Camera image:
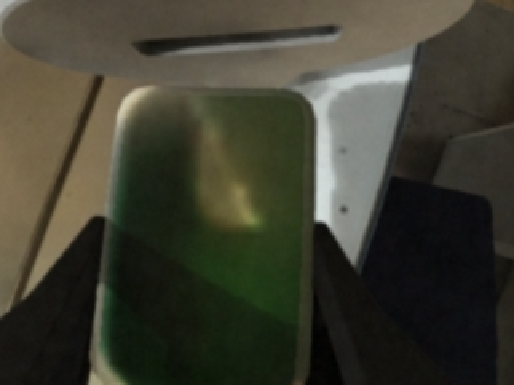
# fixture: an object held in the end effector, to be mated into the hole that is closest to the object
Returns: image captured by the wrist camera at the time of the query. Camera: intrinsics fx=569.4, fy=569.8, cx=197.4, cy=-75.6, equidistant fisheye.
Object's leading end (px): (219, 93)
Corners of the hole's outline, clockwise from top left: (127, 41), (345, 23), (337, 41), (144, 56)
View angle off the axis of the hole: 77°
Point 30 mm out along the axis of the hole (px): (245, 164)
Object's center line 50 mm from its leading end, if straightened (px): (228, 290)
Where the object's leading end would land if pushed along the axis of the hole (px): (216, 47)

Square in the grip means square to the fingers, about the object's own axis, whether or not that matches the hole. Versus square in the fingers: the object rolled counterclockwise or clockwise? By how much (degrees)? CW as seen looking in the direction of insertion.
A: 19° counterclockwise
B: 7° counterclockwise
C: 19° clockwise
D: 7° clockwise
B

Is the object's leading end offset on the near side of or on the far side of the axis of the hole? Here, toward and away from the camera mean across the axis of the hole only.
Far side

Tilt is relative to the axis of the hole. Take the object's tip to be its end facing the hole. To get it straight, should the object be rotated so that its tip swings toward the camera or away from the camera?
Toward the camera

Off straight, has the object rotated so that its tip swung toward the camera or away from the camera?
Away from the camera

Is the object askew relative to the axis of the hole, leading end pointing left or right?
Right
